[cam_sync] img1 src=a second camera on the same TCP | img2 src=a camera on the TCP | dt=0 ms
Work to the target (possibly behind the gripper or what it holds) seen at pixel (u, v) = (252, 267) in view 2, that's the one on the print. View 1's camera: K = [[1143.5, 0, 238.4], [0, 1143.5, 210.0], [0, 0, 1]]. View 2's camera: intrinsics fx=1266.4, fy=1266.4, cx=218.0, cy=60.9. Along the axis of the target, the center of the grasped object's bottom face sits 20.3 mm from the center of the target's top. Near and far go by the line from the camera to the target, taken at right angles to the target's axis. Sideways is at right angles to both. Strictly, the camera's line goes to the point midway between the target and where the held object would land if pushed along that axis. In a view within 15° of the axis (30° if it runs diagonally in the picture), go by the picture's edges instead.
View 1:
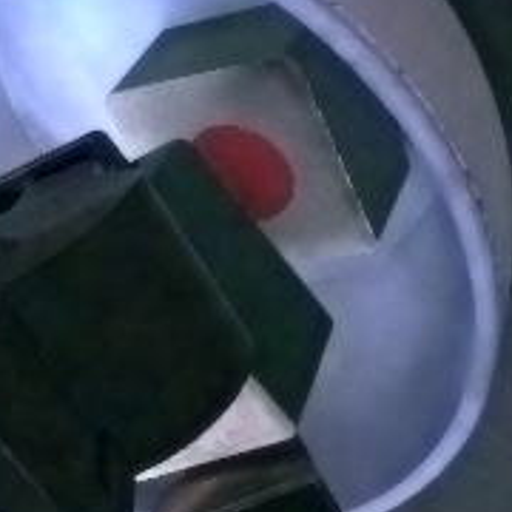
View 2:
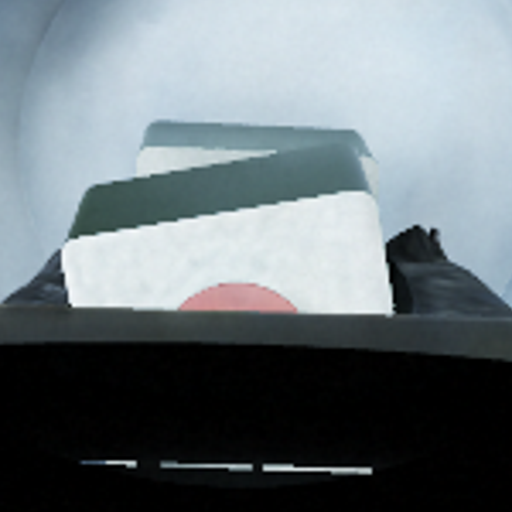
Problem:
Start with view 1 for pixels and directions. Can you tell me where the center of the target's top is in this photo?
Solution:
(238, 175)
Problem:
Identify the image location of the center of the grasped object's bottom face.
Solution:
(174, 270)
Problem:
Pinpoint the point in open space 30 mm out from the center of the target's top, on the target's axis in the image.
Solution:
(160, 299)
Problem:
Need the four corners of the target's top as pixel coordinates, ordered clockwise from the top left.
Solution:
(97, 97), (292, 55), (381, 255), (193, 274)
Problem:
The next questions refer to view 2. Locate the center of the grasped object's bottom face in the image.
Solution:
(240, 286)
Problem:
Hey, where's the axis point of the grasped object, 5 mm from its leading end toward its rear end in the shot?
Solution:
(240, 300)
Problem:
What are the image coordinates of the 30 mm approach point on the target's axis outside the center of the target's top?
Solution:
(259, 337)
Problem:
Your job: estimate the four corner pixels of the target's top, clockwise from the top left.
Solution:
(135, 145), (381, 156), (366, 386), (127, 375)
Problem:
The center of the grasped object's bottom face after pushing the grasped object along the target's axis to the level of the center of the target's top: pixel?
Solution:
(238, 244)
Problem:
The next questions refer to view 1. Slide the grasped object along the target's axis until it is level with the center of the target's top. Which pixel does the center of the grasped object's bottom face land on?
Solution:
(225, 190)
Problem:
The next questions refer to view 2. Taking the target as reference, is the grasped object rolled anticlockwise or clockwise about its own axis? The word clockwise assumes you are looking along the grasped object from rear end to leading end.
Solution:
anticlockwise
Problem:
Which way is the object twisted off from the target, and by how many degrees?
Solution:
Counterclockwise, 13.0°
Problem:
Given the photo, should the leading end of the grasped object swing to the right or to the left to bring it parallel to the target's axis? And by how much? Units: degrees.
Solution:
1.0° left
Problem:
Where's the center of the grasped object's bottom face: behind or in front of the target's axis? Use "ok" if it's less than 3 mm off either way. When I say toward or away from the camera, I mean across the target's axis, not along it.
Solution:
in front
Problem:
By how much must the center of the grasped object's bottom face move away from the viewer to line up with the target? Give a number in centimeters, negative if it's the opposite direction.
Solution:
0.38
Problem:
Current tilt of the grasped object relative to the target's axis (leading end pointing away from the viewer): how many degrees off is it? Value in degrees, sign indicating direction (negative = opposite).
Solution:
-4.0
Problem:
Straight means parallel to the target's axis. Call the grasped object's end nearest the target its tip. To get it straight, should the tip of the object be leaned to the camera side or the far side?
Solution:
Lean it 4.0° to the far side.
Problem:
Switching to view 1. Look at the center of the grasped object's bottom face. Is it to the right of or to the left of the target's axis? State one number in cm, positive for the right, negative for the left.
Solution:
-0.05
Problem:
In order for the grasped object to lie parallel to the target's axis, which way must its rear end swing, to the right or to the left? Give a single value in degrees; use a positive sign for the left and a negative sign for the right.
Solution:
3.0
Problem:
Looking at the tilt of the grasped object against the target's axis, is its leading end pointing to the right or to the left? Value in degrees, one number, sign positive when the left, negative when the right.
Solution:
3.0
